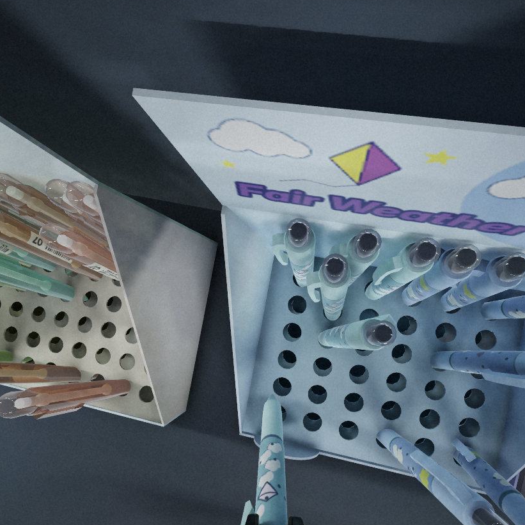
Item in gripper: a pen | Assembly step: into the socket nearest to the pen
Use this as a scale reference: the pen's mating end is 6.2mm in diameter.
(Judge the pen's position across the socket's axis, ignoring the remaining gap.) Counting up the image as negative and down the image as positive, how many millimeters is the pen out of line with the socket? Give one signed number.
+3.0 mm
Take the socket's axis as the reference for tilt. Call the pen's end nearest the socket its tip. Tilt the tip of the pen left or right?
Right
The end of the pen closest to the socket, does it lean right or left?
It leans left.
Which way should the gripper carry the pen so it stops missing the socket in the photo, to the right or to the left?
It should carry it to the right.
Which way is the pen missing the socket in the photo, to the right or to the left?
It's missing it to the left.
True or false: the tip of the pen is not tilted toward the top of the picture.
False
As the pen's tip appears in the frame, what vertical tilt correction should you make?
Tip tilted down
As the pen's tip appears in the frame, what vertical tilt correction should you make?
Tip tilted down
